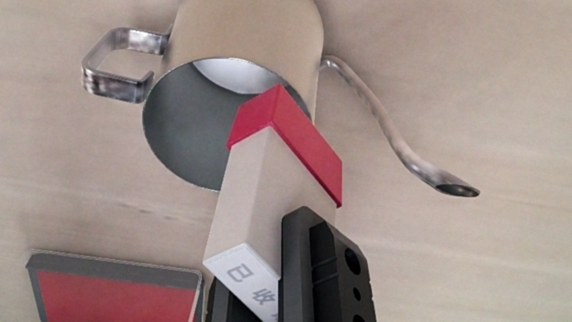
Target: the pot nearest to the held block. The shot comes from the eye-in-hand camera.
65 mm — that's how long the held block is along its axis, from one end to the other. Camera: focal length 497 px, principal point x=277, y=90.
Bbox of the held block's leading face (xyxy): [237, 82, 343, 181]

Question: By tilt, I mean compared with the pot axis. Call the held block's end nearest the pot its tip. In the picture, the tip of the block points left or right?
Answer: right

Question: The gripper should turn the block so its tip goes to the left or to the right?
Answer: So the tip goes to the left.
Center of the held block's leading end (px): x=291, y=134

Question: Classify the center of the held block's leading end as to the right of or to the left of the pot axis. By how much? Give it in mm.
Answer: Right, 22.9 mm

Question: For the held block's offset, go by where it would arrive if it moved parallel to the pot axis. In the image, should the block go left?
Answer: Yes
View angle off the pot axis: 39 deg
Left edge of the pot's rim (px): x=143, y=119

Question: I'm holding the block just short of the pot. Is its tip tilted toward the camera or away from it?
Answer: Away from the camera.
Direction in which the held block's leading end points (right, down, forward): [0.11, -0.51, 0.86]
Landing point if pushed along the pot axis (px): x=292, y=120
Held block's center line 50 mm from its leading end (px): x=274, y=247
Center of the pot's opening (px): x=227, y=131
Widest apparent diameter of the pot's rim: 168 px
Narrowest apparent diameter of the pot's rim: 132 px

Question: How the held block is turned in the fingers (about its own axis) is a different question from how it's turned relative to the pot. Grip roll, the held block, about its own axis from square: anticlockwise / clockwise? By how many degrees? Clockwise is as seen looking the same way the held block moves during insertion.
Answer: Clockwise, 3 deg

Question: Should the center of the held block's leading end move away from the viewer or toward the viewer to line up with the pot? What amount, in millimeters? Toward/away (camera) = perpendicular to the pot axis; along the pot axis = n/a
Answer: Away, 9.4 mm

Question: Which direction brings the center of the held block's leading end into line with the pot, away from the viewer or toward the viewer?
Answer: Away
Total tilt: 4 deg
